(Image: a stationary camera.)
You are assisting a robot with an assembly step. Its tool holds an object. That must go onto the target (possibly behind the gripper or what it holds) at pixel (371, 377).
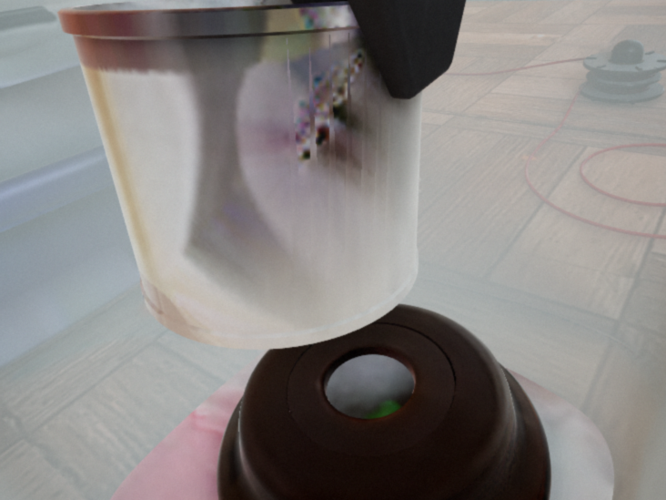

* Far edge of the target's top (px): (355, 313)
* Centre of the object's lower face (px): (283, 261)

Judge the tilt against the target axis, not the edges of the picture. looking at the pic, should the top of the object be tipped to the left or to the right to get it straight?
left
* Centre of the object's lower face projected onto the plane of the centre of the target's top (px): (301, 340)

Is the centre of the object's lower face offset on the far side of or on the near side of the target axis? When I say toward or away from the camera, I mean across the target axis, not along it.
Far side

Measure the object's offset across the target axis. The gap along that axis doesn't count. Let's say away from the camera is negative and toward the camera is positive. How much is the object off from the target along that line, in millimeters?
-17.0 mm

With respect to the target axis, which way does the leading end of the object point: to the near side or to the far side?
Near side

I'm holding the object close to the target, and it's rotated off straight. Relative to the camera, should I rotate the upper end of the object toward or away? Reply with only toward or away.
toward
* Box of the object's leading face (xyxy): [143, 207, 417, 349]
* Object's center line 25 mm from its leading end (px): (272, 159)
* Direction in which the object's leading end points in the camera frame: [0.03, 0.87, 0.50]
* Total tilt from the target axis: 7 degrees
